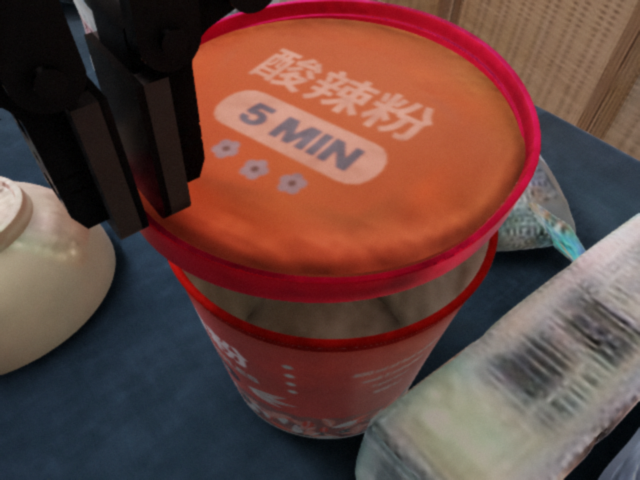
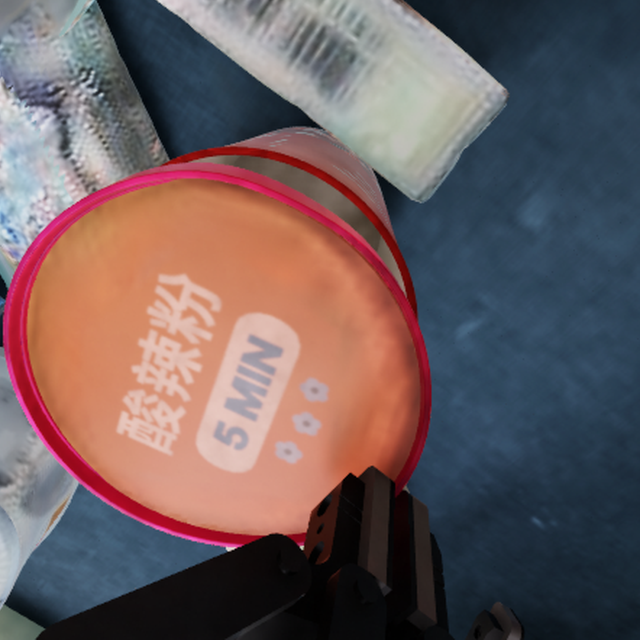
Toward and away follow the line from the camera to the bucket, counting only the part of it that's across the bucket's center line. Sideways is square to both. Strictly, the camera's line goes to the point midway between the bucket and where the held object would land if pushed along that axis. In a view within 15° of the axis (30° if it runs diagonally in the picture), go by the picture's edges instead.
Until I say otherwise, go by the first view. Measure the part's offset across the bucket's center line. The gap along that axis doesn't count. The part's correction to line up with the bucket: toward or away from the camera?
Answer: Toward

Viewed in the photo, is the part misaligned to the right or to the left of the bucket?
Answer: Left

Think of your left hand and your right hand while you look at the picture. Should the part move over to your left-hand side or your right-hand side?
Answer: It should move over to the right-hand side.
